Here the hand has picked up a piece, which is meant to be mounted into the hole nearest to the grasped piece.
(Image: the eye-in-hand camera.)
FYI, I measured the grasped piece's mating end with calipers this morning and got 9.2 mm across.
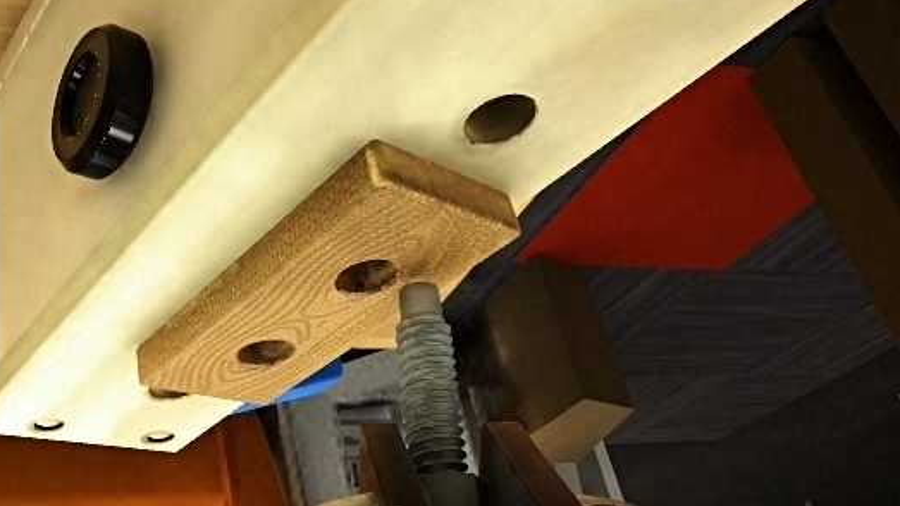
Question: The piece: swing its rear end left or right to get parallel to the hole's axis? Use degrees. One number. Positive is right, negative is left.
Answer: 8
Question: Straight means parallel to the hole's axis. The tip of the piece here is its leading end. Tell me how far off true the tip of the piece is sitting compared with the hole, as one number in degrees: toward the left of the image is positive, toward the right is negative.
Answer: -8°
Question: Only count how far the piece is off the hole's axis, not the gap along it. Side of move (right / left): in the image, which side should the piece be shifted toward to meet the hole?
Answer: Left
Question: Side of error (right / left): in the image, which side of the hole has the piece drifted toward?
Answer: Right
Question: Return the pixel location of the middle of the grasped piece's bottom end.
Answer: [418, 290]
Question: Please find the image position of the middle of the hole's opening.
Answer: [367, 278]
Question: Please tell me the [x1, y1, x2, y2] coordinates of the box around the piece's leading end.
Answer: [398, 280, 439, 300]
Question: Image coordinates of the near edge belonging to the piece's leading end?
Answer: [416, 280]
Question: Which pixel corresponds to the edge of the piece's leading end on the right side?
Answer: [439, 287]
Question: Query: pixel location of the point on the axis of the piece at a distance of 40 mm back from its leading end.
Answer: [438, 475]
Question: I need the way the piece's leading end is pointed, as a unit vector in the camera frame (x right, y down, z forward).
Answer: [0.00, -0.89, 0.46]
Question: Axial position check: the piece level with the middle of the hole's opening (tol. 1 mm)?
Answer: no
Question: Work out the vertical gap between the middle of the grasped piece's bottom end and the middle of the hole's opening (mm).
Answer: 4.4 mm
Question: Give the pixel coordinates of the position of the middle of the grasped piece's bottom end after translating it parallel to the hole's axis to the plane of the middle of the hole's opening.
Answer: [413, 272]
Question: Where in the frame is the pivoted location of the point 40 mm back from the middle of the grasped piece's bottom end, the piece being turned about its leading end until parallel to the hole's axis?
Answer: [468, 471]
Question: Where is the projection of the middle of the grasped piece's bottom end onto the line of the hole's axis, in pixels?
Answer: [371, 296]
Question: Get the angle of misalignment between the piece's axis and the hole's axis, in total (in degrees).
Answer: 8°
